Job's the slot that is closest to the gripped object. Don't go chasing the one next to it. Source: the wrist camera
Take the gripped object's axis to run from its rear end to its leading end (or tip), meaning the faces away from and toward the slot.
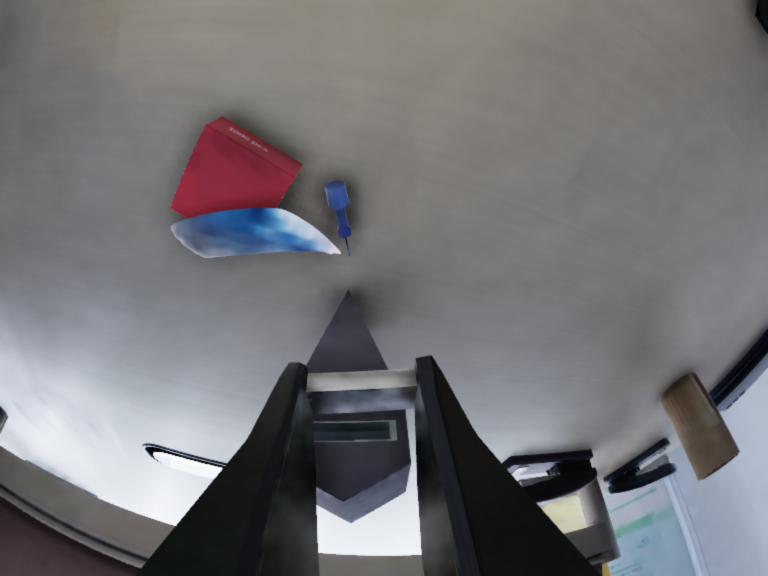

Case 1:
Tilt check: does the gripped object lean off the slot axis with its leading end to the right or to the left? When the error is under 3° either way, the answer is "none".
none
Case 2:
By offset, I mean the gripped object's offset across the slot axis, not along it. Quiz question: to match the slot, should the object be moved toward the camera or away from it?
Away from it
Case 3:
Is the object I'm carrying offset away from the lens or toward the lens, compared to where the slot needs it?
It's offset toward the lens.
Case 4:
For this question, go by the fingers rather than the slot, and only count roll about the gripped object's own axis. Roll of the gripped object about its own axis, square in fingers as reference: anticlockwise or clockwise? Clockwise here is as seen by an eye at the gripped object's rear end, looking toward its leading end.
anticlockwise
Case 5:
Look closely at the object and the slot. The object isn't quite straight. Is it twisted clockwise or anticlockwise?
anticlockwise
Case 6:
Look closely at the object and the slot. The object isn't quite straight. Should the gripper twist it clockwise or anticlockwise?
clockwise
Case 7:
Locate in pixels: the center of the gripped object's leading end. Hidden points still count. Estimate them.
x=365, y=403
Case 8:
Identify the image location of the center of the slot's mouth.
x=343, y=431
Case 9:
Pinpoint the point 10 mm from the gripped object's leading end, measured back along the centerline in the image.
x=364, y=382
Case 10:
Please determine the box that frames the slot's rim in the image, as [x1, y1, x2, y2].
[297, 421, 390, 440]
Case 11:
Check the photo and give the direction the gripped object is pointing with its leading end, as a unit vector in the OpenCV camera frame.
[-0.01, 0.79, 0.62]
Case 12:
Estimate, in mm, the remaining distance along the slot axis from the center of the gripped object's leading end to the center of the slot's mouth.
21.4 mm
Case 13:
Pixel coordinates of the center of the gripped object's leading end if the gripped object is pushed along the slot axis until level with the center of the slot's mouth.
x=367, y=437
